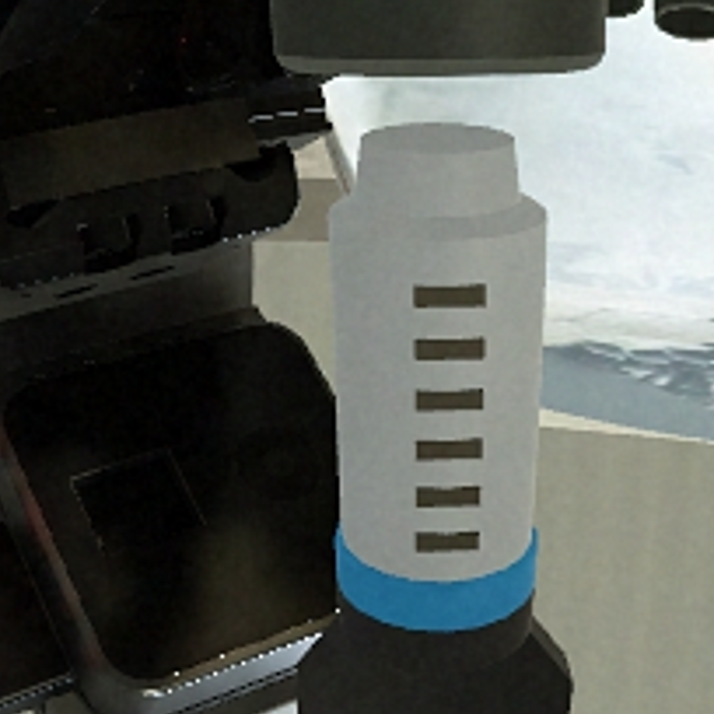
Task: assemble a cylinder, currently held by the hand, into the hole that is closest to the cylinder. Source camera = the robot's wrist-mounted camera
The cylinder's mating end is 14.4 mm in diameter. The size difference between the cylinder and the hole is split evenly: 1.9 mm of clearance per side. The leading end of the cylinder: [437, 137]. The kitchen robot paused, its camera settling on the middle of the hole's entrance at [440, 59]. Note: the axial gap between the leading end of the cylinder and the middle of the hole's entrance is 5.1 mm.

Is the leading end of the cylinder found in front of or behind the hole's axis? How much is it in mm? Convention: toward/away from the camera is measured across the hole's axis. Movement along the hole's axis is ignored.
Unclear from this view: probably between 7.0 mm in front and 4.0 mm behind. I'd look again from closer, or from another side.

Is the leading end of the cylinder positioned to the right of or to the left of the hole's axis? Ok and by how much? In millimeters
left, 0.4 mm

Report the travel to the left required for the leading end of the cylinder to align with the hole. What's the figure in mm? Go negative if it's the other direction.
-0.4

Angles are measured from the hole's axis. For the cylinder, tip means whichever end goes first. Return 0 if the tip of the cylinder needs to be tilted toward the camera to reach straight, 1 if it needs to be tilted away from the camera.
1

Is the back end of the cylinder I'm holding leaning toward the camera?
No.

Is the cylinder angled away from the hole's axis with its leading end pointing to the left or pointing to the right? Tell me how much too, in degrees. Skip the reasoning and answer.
right, 1 deg

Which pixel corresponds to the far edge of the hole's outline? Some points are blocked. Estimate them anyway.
[439, 48]

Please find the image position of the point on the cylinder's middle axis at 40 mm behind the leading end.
[435, 634]

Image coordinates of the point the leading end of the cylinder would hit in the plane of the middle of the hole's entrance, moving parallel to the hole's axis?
[434, 60]

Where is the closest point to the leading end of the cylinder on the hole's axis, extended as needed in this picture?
[443, 135]

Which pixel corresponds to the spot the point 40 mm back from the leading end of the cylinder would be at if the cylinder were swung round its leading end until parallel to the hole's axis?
[444, 647]
